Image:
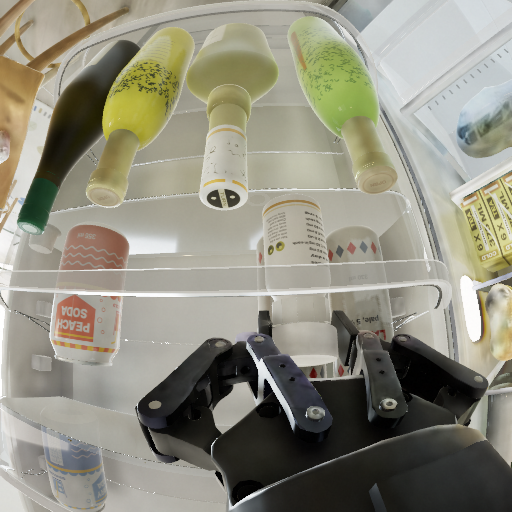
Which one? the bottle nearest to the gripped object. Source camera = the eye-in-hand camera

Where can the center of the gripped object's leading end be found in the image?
(301, 333)

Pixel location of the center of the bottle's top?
(301, 325)

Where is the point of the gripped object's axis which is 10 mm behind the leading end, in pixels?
(302, 348)

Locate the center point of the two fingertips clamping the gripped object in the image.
(299, 323)

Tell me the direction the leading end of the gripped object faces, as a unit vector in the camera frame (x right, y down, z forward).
[0.03, -0.83, 0.55]

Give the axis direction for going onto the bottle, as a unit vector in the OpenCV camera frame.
[-0.02, -0.94, 0.35]

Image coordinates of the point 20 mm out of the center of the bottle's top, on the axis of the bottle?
(302, 355)

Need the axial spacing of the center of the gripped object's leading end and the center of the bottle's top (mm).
5.5 mm

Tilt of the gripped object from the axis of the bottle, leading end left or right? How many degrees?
0°

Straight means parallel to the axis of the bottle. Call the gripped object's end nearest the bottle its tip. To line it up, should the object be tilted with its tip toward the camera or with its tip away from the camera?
Tilt it 13° with its tip toward the camera.
